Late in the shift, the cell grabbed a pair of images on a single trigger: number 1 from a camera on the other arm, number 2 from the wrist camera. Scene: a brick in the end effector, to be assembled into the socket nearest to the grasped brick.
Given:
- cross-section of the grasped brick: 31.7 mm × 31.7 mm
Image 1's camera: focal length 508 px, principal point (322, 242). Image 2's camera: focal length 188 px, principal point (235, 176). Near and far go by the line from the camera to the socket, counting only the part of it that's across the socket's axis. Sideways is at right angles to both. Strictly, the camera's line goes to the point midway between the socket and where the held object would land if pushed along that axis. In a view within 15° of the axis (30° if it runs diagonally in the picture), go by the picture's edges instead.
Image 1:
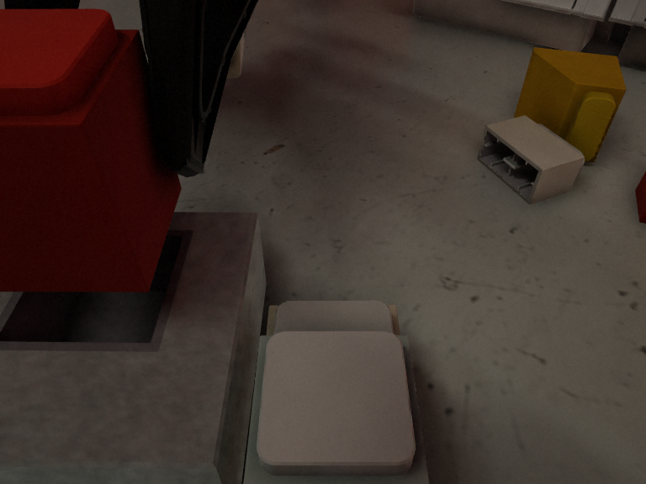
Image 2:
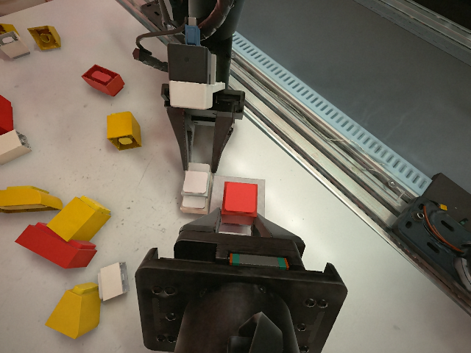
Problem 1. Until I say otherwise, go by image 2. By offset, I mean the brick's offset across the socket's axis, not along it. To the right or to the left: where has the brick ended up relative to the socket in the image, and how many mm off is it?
To the left, 3 mm
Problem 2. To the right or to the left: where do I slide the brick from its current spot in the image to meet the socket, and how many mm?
To the right, 3 mm
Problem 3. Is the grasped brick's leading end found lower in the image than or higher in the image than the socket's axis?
Lower
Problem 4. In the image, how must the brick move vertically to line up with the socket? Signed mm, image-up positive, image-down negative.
+2 mm
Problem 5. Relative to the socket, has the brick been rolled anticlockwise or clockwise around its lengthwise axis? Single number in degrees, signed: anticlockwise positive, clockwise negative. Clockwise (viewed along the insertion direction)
0.2
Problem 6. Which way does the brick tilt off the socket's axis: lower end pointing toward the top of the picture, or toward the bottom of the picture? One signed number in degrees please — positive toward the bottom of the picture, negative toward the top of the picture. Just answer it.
2.1
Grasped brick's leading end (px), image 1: (94, 235)
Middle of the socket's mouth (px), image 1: (98, 283)
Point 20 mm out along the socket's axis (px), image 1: (68, 218)
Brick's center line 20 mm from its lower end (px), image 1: (59, 160)
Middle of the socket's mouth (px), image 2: (238, 210)
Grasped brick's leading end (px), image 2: (237, 209)
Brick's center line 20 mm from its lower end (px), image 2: (238, 204)
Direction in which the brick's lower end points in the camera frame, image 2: [-0.06, 0.42, 0.91]
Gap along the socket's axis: 13 mm
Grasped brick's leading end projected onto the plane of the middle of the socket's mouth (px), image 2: (236, 211)
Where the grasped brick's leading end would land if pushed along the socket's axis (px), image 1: (112, 276)
